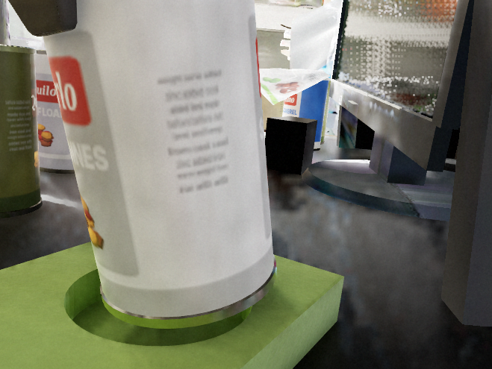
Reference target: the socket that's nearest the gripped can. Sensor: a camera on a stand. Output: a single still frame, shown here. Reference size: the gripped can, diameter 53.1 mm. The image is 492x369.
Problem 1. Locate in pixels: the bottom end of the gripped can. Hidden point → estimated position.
[190, 276]

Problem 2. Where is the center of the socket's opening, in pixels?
[161, 294]

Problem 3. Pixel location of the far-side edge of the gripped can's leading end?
[189, 240]

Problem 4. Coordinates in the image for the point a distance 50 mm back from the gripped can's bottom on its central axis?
[165, 113]

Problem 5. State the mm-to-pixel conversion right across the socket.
3.3

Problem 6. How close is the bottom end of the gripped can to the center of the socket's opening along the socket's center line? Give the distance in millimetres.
5.4 mm

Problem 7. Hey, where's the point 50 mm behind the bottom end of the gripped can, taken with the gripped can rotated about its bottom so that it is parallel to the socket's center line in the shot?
[200, 111]

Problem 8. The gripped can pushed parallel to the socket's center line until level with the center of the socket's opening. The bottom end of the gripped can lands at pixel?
[189, 292]

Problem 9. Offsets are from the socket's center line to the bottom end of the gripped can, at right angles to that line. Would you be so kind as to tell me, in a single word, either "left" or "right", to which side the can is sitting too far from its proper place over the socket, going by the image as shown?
right

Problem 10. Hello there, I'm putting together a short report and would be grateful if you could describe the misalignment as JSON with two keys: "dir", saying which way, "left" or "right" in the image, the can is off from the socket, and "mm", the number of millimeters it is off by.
{"dir": "right", "mm": 8.4}

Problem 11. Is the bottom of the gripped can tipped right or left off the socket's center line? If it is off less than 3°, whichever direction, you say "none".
Right

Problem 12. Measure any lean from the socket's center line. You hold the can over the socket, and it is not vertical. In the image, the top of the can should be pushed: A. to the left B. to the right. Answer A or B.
B

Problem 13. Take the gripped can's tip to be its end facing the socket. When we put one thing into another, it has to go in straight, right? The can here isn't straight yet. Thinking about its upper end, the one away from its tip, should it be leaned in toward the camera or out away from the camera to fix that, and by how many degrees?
Out away from the camera, 3.8 degrees.

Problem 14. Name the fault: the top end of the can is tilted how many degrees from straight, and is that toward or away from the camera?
3.8 degrees toward the camera

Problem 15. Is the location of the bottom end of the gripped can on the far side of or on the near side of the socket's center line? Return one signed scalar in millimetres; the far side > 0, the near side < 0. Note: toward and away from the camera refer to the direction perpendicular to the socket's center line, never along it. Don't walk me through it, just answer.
+1.9
